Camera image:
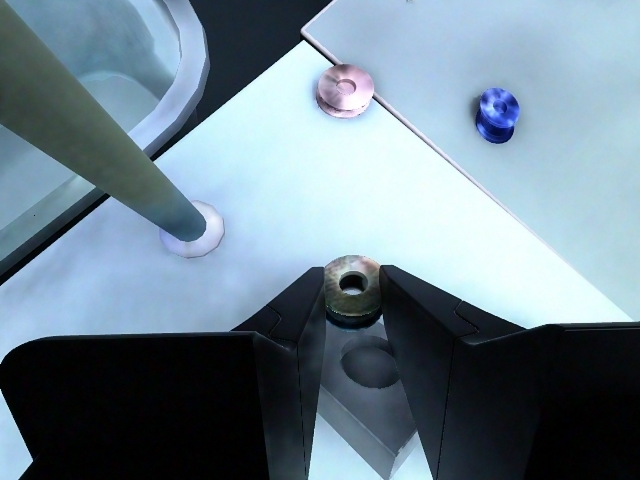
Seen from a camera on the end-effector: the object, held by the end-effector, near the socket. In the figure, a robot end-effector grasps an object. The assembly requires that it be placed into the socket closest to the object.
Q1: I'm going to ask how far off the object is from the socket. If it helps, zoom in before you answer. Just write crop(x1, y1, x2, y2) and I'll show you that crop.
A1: crop(270, 280, 450, 460)
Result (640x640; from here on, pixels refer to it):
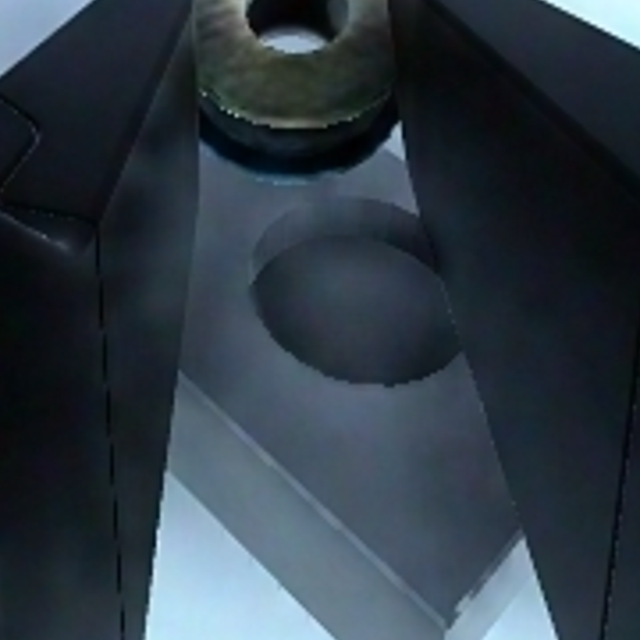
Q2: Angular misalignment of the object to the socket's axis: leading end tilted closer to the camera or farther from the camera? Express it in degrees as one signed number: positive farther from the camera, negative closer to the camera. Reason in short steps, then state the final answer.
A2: If it were straight, the object would be seen about 47° from end-on
It's seen about 30° from end-on
Its rear end leans 47 - 30 = 17° closer to the camera, so its leading end points farther from the camera
So: 17
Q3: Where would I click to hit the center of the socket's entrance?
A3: [362, 284]
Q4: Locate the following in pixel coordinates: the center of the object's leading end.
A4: [289, 76]
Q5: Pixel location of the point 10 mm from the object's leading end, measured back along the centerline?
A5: [288, 20]
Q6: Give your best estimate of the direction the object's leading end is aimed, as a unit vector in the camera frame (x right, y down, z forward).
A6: [0.09, 0.64, 0.77]
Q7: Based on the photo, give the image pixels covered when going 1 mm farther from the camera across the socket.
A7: 7.6
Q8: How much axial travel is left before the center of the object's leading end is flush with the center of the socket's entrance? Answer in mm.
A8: 27.6 mm
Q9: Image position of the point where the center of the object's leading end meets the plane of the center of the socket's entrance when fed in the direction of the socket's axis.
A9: [267, 264]
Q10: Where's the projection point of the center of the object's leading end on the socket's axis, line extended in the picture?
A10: [397, 96]
